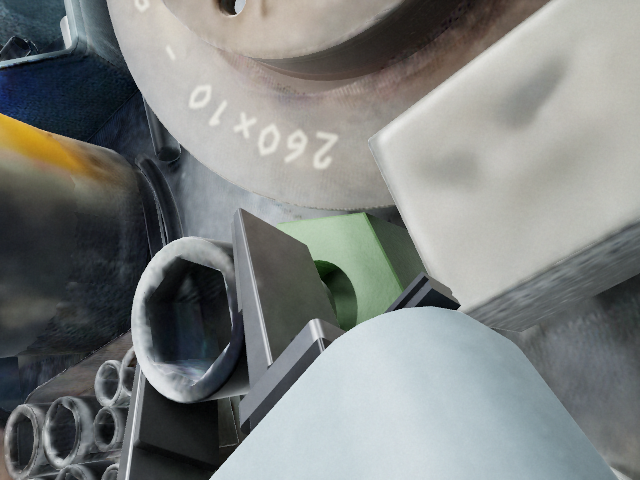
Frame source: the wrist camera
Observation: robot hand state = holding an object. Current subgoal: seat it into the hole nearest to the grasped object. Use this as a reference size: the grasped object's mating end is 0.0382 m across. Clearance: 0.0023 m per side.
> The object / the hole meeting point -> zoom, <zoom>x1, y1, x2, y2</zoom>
<zoom>110, 150, 440, 480</zoom>
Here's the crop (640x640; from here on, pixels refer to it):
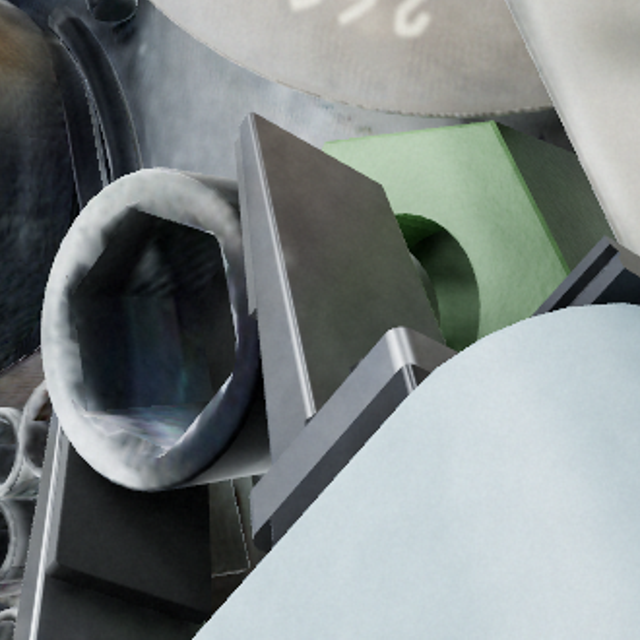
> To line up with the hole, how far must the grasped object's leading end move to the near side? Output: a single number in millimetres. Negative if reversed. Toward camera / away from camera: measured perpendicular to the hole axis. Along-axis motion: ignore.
5.5
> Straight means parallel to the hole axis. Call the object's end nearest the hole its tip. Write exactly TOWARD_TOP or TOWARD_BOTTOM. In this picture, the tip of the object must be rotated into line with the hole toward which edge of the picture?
TOWARD_BOTTOM
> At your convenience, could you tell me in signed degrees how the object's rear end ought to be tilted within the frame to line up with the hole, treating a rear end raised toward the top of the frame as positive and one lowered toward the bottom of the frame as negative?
+4°
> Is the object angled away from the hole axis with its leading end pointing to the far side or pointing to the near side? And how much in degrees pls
far side, 3°
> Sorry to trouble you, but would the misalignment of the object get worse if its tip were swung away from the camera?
Yes
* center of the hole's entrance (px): (395, 313)
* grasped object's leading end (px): (366, 325)
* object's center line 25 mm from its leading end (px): (292, 325)
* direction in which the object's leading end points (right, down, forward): [0.55, 0.11, 0.83]
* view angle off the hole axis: 37°
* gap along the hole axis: 2.3 mm
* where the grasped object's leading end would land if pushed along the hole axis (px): (373, 326)
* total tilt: 5°
